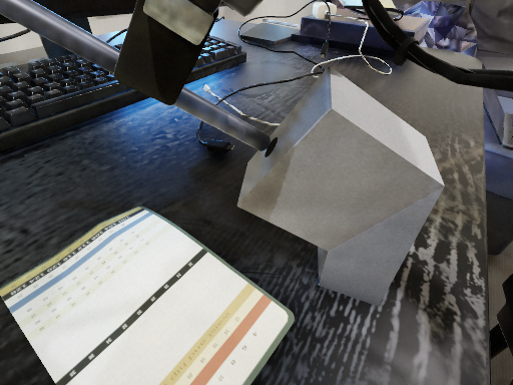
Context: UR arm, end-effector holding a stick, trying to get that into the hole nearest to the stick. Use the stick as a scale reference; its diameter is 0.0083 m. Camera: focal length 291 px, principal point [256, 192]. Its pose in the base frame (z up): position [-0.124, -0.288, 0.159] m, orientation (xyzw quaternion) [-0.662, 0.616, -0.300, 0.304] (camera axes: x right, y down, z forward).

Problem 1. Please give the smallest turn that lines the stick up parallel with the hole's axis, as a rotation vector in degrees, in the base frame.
[-4, 6, -10]
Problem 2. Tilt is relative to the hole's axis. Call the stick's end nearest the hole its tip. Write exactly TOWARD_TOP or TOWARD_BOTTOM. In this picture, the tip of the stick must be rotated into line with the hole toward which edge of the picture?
TOWARD_BOTTOM
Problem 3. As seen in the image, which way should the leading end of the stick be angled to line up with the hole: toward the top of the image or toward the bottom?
bottom
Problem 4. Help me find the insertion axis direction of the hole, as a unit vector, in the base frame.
[0.00, -0.86, -0.51]
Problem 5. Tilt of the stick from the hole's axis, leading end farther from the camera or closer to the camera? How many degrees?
13 degrees farther
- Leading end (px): [265, 143]
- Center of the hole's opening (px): [271, 147]
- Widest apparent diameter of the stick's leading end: 18 px
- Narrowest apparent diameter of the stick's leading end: 8 px
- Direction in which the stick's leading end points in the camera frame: [0.80, 0.35, 0.49]
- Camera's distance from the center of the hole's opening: 13.9 cm
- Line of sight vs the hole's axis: 75 degrees
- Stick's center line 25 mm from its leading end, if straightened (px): [218, 115]
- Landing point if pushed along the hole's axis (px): [271, 147]
